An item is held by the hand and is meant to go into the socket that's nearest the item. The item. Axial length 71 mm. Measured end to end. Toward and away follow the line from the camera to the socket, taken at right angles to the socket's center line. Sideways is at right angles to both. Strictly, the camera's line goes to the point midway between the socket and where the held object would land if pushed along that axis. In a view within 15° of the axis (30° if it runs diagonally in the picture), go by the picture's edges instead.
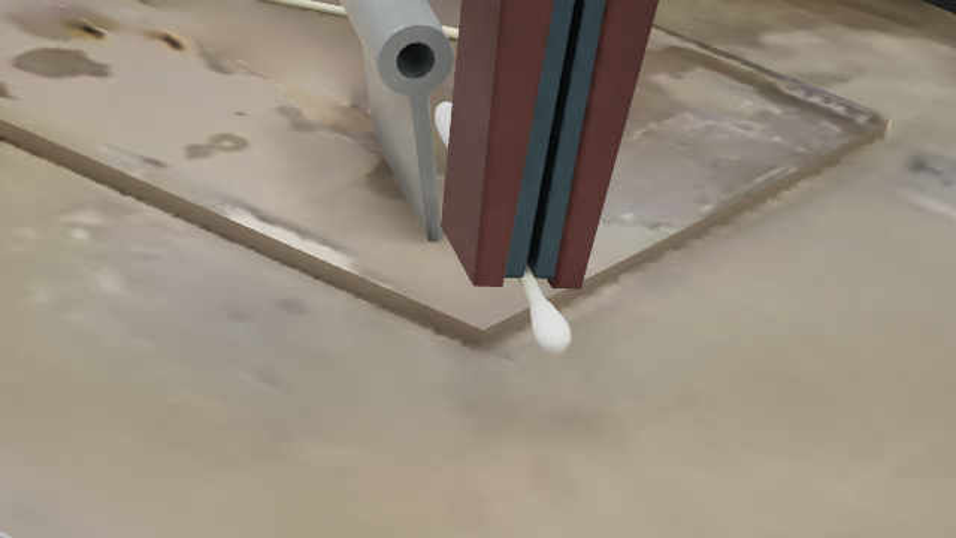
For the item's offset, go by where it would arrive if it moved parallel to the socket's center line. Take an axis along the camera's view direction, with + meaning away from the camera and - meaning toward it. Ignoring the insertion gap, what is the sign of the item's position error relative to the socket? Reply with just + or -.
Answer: +
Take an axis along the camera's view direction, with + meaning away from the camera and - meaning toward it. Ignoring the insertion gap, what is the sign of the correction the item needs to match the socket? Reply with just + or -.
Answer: -
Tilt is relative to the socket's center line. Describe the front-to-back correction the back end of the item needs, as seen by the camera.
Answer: Leaning toward the camera
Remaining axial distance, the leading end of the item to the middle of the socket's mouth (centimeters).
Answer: 1.39 cm
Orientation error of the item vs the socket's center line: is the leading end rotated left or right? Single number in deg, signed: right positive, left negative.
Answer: 1
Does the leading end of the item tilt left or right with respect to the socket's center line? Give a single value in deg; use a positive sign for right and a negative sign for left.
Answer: 1
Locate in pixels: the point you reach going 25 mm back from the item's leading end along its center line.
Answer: (481,185)
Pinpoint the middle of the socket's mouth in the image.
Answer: (415,60)
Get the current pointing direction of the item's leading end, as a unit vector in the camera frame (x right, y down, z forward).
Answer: [-0.23, -0.50, 0.83]
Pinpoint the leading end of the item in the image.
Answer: (443,107)
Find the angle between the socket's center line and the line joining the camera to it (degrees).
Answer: 28
